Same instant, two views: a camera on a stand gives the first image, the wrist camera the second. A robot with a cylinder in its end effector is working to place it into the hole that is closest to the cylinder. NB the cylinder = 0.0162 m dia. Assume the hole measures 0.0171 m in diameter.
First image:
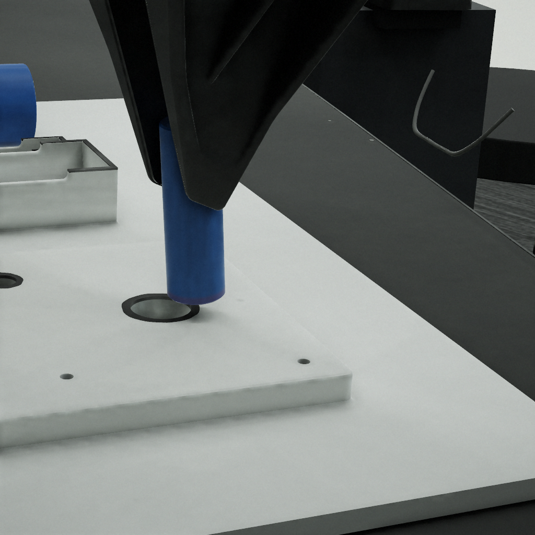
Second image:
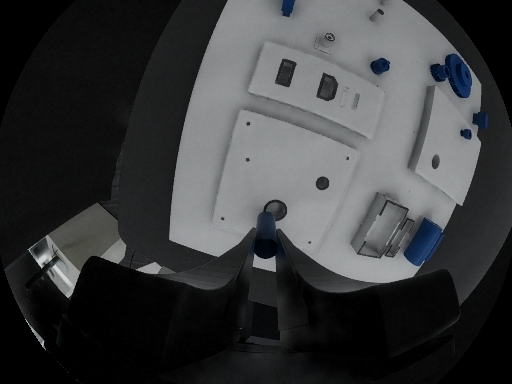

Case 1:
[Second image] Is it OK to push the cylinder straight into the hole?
Not yet. Swing the cylinder's back end 5° away from the viewer, pivoting on its leading end. Move the cylinder 8.8 mm to the right and 5.3 mm toward the viewer. Then push it straight in.
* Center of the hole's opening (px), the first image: (160, 307)
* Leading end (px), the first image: (196, 293)
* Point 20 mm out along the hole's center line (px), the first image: (162, 240)
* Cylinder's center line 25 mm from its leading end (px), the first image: (192, 209)
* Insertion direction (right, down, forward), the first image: [-0.06, 0.94, 0.34]
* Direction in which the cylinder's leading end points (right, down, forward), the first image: [0.02, 0.92, 0.40]
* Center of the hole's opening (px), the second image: (275, 211)
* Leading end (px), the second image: (266, 219)
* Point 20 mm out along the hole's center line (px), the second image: (276, 221)
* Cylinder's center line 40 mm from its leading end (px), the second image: (265, 241)
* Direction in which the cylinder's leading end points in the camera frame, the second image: [0.06, -0.24, 0.97]
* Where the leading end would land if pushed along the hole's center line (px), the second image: (266, 216)
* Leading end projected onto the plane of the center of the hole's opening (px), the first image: (195, 312)
